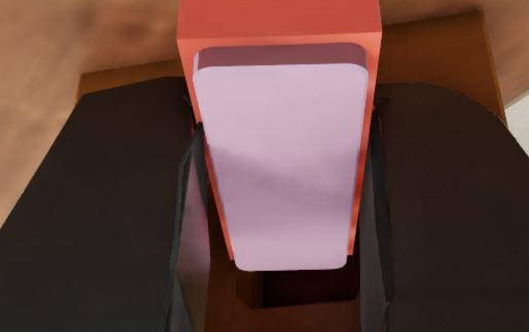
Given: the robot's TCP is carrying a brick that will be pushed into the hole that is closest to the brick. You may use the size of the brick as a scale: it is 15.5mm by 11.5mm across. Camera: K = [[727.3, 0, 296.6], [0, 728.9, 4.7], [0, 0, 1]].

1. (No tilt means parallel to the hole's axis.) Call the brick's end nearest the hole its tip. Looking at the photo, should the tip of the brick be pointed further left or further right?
It should be pointed further right.

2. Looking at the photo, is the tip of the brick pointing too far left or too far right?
It's pointing too far left.

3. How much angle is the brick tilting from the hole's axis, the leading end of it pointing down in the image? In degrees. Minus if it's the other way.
0.9
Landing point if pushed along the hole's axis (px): x=296, y=236
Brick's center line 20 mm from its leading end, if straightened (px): x=244, y=164

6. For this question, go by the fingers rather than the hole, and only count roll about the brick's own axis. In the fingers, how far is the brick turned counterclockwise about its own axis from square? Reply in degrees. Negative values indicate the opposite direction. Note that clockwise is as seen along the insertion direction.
0.8

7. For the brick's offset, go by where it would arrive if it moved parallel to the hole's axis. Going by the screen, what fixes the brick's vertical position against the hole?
Bring it lower

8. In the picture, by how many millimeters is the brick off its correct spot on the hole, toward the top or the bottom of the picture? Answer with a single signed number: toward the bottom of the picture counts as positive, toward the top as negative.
-2.2 mm
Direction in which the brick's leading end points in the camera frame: [0.01, 0.62, 0.79]
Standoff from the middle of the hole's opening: 0.0031 m
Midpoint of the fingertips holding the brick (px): x=286, y=87
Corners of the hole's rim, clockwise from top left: x=238, y=212, x=358, y=199, x=365, y=299, x=234, y=310

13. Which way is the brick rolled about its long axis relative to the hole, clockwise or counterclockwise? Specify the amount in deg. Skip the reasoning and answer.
0.2 degrees counterclockwise

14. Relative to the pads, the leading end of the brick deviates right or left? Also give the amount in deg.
0.1 degrees left
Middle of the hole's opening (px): x=298, y=253
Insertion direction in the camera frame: [0.25, 0.59, 0.77]

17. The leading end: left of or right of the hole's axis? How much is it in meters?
0.0001 m left
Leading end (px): x=291, y=228
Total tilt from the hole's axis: 13.5 degrees
